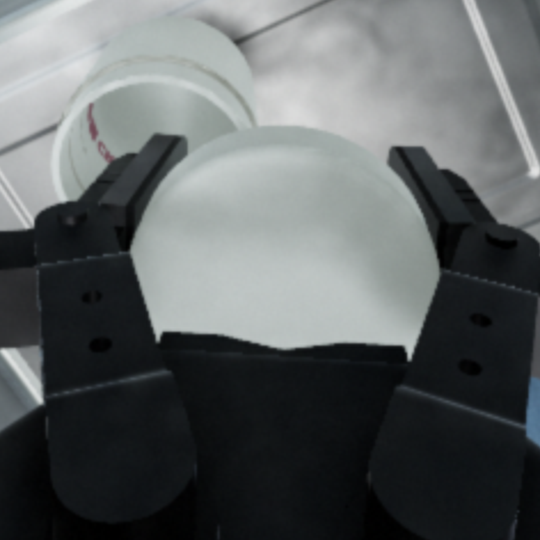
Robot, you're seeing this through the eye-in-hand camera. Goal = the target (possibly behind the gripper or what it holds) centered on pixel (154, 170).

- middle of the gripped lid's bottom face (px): (282, 262)
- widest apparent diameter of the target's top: 207 px
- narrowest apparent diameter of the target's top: 183 px
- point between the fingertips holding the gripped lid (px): (285, 185)
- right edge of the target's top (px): (257, 176)
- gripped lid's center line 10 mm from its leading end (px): (281, 294)
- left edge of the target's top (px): (50, 164)
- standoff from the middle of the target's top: 30 mm
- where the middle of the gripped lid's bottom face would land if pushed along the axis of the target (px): (274, 180)

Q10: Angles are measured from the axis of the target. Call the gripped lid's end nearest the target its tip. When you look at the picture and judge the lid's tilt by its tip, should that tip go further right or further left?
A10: The tip should go further left.

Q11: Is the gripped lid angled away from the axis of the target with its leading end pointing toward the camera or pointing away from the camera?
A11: away

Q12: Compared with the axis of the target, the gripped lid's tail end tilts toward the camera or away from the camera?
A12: toward
